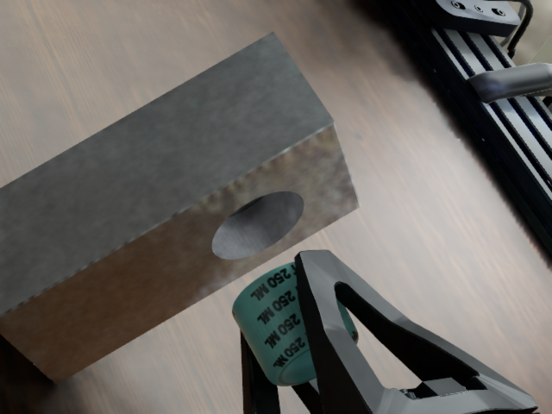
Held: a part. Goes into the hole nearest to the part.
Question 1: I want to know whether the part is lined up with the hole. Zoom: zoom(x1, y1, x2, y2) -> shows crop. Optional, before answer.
zoom(130, 174, 370, 414)
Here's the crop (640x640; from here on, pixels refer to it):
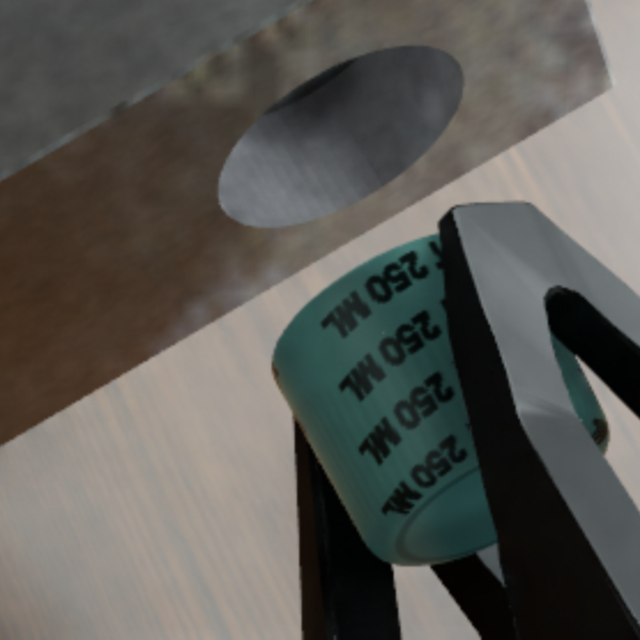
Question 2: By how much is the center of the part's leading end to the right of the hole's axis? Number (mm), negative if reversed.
-5.2
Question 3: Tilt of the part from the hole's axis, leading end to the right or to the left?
right
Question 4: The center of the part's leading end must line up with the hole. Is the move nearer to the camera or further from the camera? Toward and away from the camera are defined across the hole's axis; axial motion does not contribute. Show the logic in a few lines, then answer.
Leading end at (392, 303), hole at (342, 138)
Gap along the axis ≈ 22.1 mm
Pushed straight in, it lands at (308, 164)
Its miss has a component of 4.7 px further from the camera
Scale that way ≈ 3.8 px/mm
Offset = 4.7 / 3.8 = 1.2 mm
Final answer: nearer
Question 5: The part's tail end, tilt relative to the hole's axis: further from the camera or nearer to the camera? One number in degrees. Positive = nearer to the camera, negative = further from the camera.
-1
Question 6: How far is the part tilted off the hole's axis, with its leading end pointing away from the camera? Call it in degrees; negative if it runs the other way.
-1
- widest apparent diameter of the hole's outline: 277 px
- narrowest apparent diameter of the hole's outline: 130 px
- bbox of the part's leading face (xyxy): [266, 220, 514, 383]
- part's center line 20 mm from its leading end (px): (465, 441)
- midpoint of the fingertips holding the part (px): (419, 315)
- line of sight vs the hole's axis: 62°
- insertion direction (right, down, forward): [-0.47, -0.75, 0.47]
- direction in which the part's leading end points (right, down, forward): [-0.43, -0.78, 0.45]
